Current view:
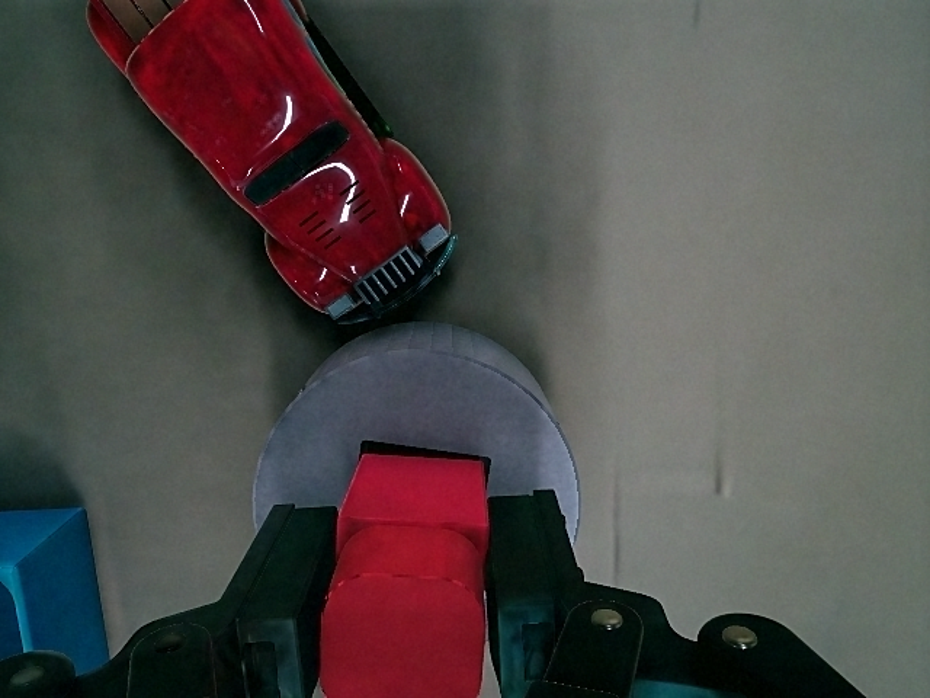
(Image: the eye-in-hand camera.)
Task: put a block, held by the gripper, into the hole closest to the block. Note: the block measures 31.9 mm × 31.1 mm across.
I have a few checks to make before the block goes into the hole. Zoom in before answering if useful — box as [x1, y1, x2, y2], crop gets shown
[250, 350, 590, 690]
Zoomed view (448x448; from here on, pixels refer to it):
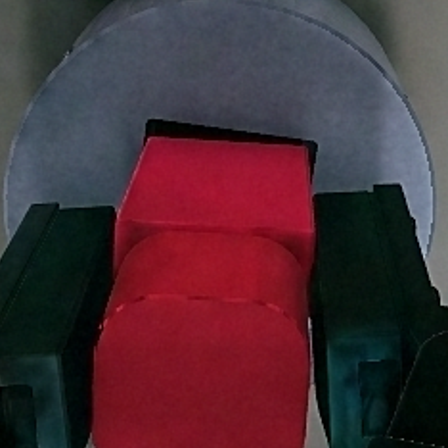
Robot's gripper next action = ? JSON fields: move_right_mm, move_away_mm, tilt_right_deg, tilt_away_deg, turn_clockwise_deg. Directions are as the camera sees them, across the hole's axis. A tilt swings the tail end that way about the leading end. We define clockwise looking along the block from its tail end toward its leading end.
{"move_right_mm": -0.6, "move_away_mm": -0.2, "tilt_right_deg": 1, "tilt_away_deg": 1, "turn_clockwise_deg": 5}
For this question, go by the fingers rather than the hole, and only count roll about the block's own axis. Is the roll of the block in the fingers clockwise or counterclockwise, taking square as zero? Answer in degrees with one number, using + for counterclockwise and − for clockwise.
-7.0
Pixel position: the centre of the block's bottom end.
x=223, y=218
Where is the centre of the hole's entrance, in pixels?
x=220, y=211
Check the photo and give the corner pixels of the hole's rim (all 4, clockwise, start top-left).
x=147, y=117, x=318, y=141, x=291, y=301, x=125, y=279
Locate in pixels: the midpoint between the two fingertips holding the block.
x=217, y=242
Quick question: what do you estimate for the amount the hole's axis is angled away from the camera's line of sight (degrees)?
24.7
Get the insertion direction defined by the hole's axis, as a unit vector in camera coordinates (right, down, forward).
[-0.02, -0.21, 0.98]
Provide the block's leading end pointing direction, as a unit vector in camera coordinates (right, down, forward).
[-0.01, -0.18, 0.98]
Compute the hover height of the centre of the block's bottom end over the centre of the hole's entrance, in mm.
2.4
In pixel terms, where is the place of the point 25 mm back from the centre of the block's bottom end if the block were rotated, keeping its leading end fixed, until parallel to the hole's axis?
x=217, y=282
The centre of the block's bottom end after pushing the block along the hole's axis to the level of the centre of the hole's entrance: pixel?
x=223, y=213
